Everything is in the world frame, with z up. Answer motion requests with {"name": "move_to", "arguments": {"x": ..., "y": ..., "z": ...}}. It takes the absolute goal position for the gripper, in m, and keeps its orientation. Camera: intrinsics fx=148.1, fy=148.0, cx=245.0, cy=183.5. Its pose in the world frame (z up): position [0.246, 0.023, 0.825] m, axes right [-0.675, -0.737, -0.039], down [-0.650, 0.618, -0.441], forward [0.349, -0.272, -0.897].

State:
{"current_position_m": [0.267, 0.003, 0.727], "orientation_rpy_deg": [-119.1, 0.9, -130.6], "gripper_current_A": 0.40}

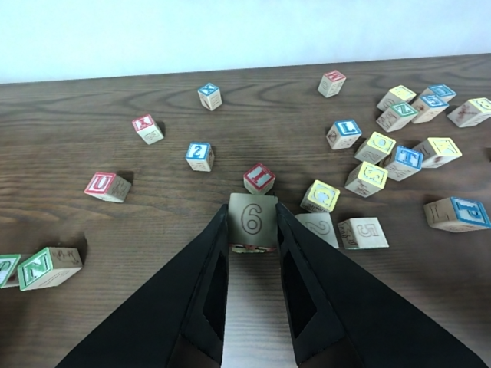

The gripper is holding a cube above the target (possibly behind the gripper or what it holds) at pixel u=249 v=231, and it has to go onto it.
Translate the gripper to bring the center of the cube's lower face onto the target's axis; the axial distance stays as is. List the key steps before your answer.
Now at [0.267, 0.003, 0.727]
Move by [0.002, 0.001, 0.000]
x: 0.267 + 0.002 = 0.269
y: 0.003 + 0.001 = 0.004
z: 0.727 + 0.000 = 0.727
=> {"name": "move_to", "arguments": {"x": 0.269, "y": 0.004, "z": 0.727}}

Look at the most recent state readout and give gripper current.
0.40 A
